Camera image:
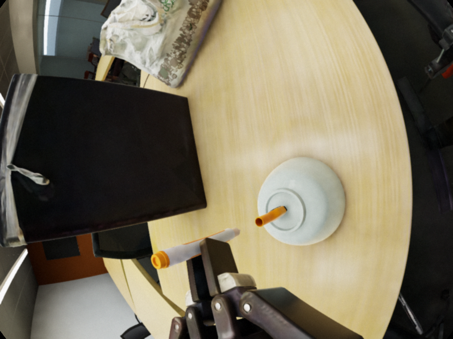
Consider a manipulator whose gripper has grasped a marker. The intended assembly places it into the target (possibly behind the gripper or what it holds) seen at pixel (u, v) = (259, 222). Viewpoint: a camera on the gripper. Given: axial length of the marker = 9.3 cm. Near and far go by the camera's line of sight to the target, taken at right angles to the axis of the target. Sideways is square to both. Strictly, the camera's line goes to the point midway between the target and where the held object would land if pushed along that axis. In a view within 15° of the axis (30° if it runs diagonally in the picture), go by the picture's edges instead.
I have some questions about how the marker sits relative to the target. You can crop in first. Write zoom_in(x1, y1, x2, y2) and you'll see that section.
zoom_in(200, 170, 300, 270)
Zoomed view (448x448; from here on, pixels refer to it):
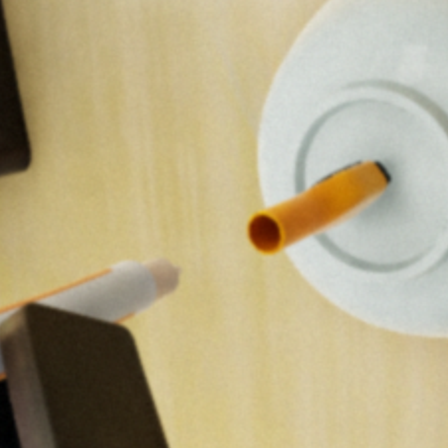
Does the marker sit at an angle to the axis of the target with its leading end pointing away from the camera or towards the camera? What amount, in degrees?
14° away
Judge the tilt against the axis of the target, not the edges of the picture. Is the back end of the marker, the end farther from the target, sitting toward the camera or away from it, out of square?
Toward the camera
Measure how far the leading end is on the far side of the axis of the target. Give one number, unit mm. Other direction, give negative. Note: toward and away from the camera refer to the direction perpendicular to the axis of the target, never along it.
+2.2
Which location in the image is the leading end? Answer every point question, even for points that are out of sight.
(178, 269)
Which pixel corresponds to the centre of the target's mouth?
(264, 233)
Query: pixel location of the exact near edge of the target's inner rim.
(279, 227)
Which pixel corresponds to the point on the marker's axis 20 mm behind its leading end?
(127, 292)
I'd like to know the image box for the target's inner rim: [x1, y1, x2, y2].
[248, 214, 281, 252]
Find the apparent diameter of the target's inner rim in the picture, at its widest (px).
39
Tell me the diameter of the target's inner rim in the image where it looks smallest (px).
31
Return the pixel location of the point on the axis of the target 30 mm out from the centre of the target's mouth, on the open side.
(178, 271)
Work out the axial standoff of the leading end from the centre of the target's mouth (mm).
27.4
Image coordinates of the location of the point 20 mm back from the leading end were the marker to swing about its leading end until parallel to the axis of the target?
(109, 298)
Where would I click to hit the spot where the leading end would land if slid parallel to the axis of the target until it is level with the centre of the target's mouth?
(257, 235)
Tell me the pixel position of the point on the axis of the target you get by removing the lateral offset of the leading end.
(186, 267)
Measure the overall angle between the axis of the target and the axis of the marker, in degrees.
14
